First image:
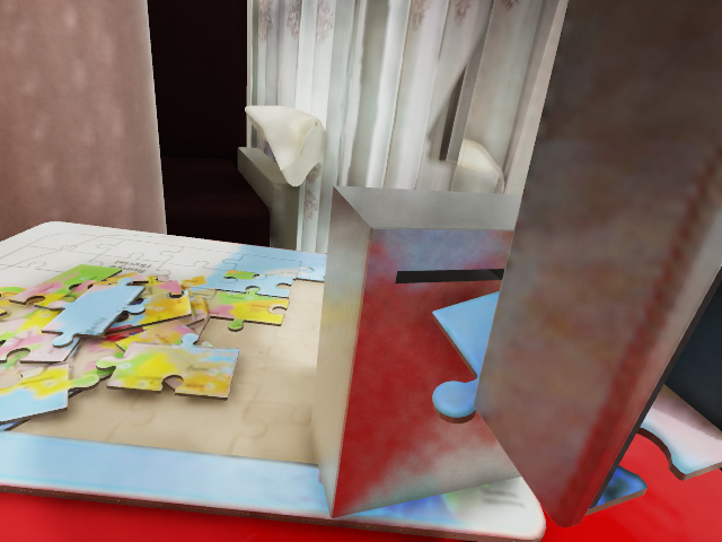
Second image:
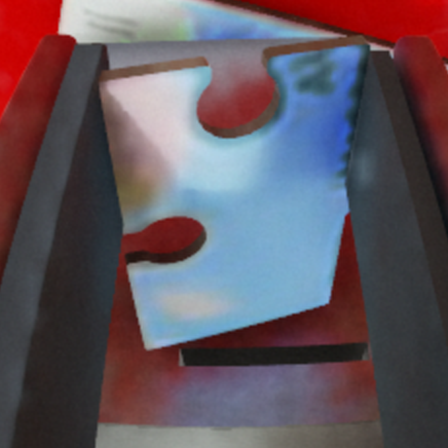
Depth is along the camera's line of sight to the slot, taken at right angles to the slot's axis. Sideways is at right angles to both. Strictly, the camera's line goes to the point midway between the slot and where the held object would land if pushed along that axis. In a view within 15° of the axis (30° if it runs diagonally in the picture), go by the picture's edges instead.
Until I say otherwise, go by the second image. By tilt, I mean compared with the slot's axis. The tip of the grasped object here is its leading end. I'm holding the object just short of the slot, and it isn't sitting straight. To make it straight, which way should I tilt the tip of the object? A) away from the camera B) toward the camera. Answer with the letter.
A

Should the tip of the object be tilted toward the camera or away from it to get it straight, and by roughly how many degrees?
Away from the camera, 4°

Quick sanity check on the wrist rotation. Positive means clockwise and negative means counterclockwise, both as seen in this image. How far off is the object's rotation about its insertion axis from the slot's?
-16°

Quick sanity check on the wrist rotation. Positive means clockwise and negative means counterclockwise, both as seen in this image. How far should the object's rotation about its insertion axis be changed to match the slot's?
16°

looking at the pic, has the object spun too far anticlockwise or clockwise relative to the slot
anticlockwise

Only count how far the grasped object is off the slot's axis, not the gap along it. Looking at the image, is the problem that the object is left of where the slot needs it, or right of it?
It's left of it.

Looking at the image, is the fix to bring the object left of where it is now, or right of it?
The fix is to bring it right.

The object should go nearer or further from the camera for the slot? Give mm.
Nearer, 2.0 mm.

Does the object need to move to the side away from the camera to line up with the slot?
No

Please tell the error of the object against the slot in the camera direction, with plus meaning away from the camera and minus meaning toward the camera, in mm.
+2.0 mm

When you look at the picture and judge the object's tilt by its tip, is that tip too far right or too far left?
The tip is too far left.

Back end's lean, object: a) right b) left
a
